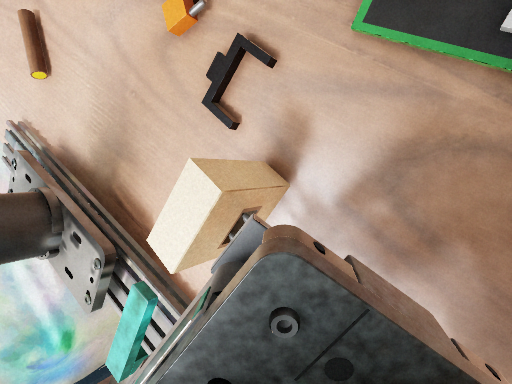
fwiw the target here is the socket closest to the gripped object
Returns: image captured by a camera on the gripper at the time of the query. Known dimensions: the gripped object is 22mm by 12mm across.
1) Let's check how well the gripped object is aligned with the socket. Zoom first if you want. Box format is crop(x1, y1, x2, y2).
crop(180, 180, 280, 280)
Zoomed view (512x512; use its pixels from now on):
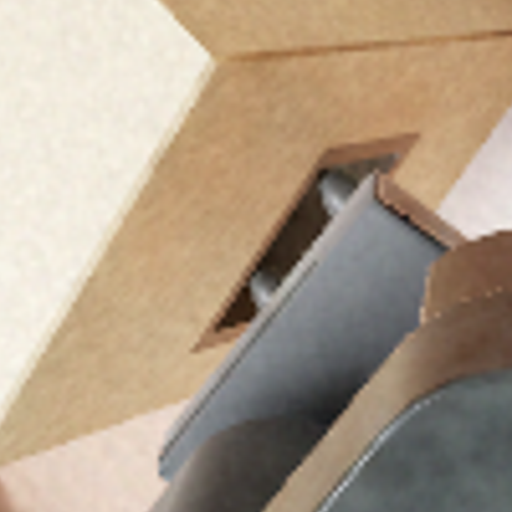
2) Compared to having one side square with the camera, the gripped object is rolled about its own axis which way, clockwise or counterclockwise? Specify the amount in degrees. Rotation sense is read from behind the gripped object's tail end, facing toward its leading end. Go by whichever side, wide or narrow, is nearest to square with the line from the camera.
counterclockwise, 26°
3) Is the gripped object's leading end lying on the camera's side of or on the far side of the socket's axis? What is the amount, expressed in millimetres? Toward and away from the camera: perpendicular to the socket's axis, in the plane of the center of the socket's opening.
camera's side, 9.3 mm
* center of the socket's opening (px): (307, 241)
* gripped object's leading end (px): (294, 228)
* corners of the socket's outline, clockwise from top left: (321, 167), (403, 151), (295, 307), (210, 333)
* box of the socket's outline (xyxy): [210, 151, 403, 333]
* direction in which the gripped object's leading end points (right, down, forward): [-0.65, -0.63, 0.43]
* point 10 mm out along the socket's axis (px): (363, 301)
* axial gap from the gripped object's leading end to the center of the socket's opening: 1.3 mm
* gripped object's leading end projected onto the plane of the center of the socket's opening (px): (287, 220)
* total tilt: 2°
